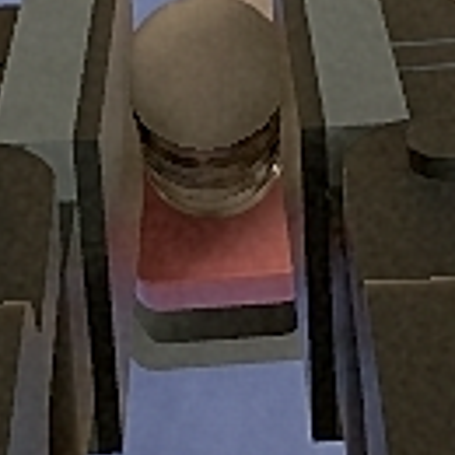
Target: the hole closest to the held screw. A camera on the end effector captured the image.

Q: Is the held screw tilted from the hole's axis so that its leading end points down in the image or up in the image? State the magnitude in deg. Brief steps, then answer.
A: Leading end at (215, 184)
30 mm back along its center line: (206, 80)
If it were straight, that would be at (202, 75)
The difference has a component of 4.9 px down in the image
At about 12.62 px/mm, that's 4.9 / 12.62 = 0.4 mm
Its back end leans asin(0.4 / 30) = 1° that way, so its leading end points up in the image
So: up, 1 deg
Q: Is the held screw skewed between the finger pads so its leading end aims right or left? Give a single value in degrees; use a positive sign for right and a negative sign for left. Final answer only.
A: 0
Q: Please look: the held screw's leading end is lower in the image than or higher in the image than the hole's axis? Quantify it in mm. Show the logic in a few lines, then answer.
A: Leading end at (215, 184), hole at (217, 219)
Gap along the axis ≈ 19.0 mm
Pushed straight in, it lands at (221, 238)
Its miss has a component of 18.8 px down in the image
Scale that way ≈ 10.09 px/mm
Offset = 18.8 / 10.09 = 1.9 mm
So: lower, 1.9 mm
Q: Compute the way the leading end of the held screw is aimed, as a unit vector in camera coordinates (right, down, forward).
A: [-0.01, 0.40, 0.92]
